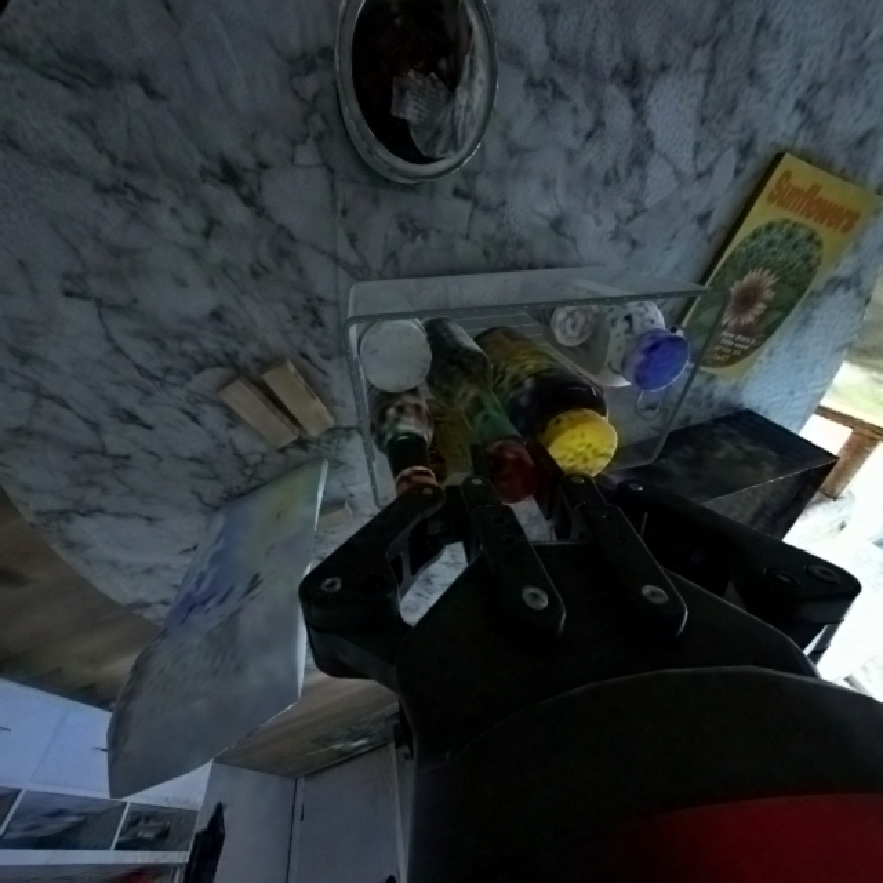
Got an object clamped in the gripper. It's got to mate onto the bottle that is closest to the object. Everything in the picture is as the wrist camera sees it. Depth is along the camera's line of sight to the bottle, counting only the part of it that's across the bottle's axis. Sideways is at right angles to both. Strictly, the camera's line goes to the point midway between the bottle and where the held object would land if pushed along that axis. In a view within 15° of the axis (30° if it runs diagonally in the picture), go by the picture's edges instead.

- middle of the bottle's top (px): (507, 451)
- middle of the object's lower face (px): (504, 462)
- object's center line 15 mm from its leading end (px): (510, 478)
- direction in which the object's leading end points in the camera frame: [-0.01, -0.45, 0.89]
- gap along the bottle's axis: 8.9 mm
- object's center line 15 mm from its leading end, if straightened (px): (516, 481)
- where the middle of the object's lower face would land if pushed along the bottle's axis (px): (498, 451)
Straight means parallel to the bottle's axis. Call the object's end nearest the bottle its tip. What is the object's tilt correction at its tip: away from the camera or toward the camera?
The tip needs 14° toward the camera.
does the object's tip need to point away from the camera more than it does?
no
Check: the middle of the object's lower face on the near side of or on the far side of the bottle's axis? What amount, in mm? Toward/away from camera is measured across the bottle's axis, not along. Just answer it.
near side, 3.1 mm
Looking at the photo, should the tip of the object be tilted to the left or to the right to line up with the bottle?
To the left.
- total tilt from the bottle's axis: 15 degrees
